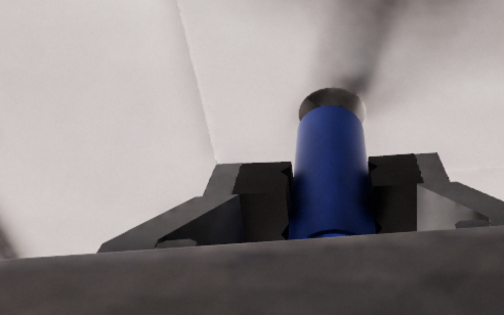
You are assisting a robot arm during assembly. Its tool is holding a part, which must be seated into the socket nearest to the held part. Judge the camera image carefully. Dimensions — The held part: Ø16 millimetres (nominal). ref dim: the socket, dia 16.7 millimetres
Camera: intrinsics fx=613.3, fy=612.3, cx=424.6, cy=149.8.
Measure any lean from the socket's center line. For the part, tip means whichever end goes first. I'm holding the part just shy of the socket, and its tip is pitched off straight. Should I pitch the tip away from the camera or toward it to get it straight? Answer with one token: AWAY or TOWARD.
TOWARD
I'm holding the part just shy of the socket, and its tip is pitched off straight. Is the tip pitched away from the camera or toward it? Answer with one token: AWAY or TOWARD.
AWAY
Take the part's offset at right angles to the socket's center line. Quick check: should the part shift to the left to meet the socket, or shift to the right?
It should shift to the right.
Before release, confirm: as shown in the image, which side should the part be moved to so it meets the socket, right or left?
Right
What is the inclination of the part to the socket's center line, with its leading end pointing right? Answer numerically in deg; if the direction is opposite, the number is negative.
1
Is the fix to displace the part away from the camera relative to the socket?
Yes
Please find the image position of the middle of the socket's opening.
[332, 114]
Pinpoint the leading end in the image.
[330, 134]
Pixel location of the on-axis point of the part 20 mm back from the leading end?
[331, 178]
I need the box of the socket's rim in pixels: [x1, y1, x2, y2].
[299, 87, 365, 139]
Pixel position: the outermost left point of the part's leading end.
[297, 135]
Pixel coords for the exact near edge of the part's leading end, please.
[328, 104]
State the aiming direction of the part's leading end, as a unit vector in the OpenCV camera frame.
[-0.14, -0.50, 0.85]
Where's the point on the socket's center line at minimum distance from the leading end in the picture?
[334, 138]
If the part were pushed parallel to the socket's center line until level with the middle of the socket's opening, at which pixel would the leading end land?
[329, 109]
